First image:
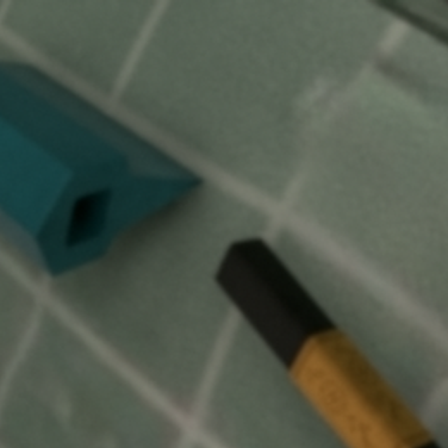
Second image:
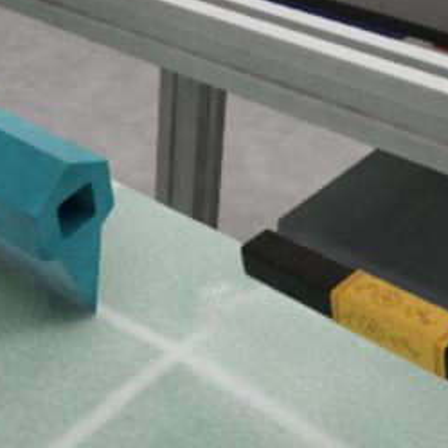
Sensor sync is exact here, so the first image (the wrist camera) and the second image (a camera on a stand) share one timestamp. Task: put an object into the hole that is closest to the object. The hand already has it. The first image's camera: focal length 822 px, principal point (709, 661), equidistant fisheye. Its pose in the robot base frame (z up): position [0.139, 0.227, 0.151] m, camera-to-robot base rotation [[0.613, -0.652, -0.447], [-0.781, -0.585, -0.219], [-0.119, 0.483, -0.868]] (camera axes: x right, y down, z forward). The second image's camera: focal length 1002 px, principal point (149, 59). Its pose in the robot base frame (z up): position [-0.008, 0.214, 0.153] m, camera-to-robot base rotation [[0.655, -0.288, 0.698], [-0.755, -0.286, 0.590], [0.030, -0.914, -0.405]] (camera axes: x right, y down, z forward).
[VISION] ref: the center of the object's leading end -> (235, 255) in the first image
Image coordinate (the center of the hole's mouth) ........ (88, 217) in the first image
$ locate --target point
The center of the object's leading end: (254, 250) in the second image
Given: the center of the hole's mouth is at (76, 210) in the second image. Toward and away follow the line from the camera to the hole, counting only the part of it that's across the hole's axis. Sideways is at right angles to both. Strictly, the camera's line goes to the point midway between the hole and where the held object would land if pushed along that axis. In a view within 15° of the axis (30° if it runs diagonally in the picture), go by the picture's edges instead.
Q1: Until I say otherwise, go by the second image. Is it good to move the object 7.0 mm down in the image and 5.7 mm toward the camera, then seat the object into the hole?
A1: No. Swing the object's back end 12 deg away from the camera, pivoting on its leading end. Turn it 2 deg counterclockwise, as seen from its back end. Then make that move, and push it straight in.
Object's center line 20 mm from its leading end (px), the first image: (325, 363)
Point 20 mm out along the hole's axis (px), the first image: (172, 281)
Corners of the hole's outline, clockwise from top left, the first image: (74, 198), (113, 186), (102, 235), (64, 249)
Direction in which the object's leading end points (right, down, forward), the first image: [-0.65, -0.74, -0.18]
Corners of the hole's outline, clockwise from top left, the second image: (55, 207), (91, 179), (96, 213), (62, 241)
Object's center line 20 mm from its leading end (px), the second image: (358, 301)
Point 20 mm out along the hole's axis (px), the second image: (170, 259)
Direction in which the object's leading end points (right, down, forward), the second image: [-0.64, -0.21, 0.74]
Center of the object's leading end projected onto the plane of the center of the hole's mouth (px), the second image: (114, 181)
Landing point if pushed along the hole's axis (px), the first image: (102, 160)
